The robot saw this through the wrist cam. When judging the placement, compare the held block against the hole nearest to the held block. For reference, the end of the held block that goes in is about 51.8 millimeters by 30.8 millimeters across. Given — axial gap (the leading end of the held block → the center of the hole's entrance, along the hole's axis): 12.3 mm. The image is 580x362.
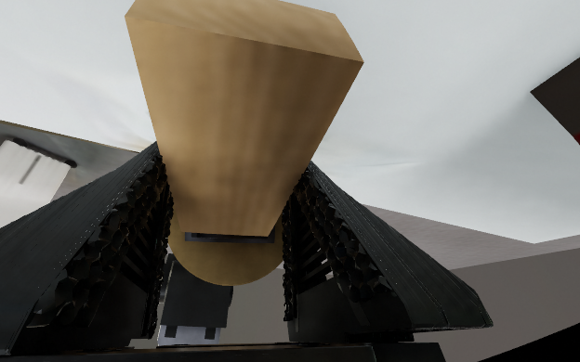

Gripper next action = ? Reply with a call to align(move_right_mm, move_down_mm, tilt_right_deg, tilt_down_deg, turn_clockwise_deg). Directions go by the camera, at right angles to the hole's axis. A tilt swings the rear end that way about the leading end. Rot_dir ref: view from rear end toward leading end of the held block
align(-0.2, 0.1, -13, 24, 1)
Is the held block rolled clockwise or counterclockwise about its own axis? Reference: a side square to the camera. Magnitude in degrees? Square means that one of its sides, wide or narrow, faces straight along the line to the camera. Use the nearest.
Counterclockwise, 4 deg
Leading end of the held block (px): [227, 212]
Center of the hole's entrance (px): [229, 215]
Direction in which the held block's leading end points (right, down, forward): [-0.16, 0.52, 0.84]
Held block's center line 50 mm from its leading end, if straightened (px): [204, 198]
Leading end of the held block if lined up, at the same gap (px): [226, 212]
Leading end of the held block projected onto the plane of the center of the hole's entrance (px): [230, 214]
